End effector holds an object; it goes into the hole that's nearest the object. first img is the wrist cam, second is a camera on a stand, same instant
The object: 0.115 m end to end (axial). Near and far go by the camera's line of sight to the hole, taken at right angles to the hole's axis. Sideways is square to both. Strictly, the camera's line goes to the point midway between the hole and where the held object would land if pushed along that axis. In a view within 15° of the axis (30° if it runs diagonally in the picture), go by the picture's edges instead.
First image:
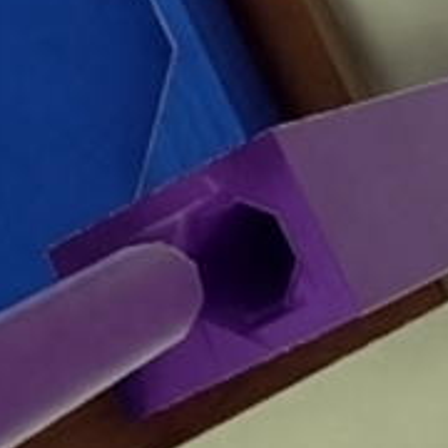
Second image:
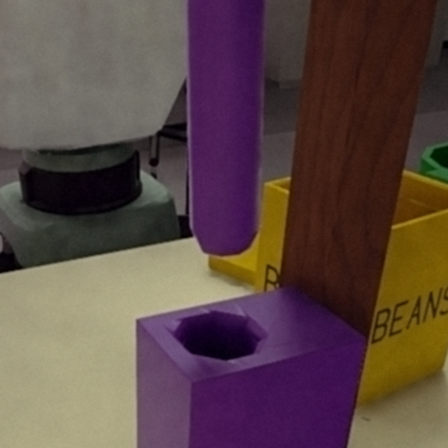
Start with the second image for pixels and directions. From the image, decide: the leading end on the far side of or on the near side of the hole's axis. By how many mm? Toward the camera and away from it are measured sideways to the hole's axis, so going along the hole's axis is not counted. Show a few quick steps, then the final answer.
The second image: leading end at (224, 248), hole at (220, 334)
The first image: leading end at (168, 284), hole at (235, 261)
Let g be the gap along the axis, d the offset away from the second image's camera, and s the offset to the right in the second image
s ≈ -0.3 mm
In the second image it looks 12.1 mm out along the axis: 0.86 g + 0.5 d = 12.1
In the first image it looks -0.3 mm across the axis (down is positive): 0.9 d - 0.44 s = -0.3
Solving: g = 14.3 mm, d = -0.5 mm
So: Near side, 0.5 mm

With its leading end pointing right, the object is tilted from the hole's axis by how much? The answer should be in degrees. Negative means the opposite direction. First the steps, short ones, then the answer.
Leading end at (224, 248)
20 mm back along its center line: (224, 99)
If it were straight, that would be at (234, 101)
The difference has a component of 9.8 px left
At about 7.95 px/mm, that's 9.8 / 7.95 = 1.2 mm
Its rear end leans asin(1.2 / 20) = 3° that way, so its leading end points right
So: 3

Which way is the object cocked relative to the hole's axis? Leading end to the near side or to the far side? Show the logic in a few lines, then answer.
If it were straight, the object would be seen about 66° from end-on
It's seen about 69° from end-on
Its rear end leans 69 - 66 = 3° to the far side, so its leading end points to the near side
So: Near side

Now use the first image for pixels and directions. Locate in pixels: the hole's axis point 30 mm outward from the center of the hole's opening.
(78, 323)

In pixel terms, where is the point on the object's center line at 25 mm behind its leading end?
(39, 359)

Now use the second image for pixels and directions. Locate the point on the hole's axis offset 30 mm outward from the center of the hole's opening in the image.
(234, 134)

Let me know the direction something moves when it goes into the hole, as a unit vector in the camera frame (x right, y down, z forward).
[0.00, 0.83, 0.56]

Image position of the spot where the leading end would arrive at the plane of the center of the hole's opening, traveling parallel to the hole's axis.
(218, 336)

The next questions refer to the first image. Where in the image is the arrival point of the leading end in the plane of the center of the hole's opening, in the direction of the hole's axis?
(238, 257)

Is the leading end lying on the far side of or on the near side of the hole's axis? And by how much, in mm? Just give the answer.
Near side, 0.4 mm
